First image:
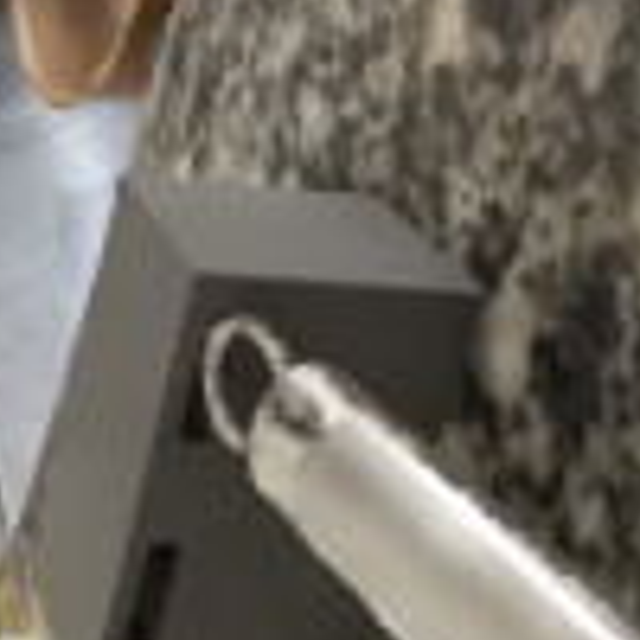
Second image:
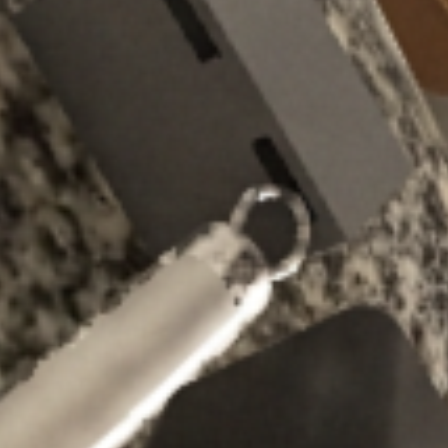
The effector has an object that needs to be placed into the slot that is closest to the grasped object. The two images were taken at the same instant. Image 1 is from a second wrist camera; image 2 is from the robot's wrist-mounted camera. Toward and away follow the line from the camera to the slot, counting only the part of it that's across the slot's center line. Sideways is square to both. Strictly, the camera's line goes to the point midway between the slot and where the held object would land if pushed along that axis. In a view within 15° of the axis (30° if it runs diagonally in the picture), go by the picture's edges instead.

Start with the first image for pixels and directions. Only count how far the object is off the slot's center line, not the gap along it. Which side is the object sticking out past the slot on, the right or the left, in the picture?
right
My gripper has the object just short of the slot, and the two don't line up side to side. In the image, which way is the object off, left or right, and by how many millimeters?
Right, 2.8 mm
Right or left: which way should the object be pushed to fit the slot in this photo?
It should be pushed to the left.
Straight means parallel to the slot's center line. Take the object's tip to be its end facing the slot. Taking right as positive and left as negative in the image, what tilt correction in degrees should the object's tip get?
7.6°
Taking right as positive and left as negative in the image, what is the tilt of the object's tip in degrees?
-7.6°
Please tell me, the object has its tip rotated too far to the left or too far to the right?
Too far to the left.
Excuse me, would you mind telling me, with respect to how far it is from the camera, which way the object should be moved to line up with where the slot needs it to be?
Farther from the camera
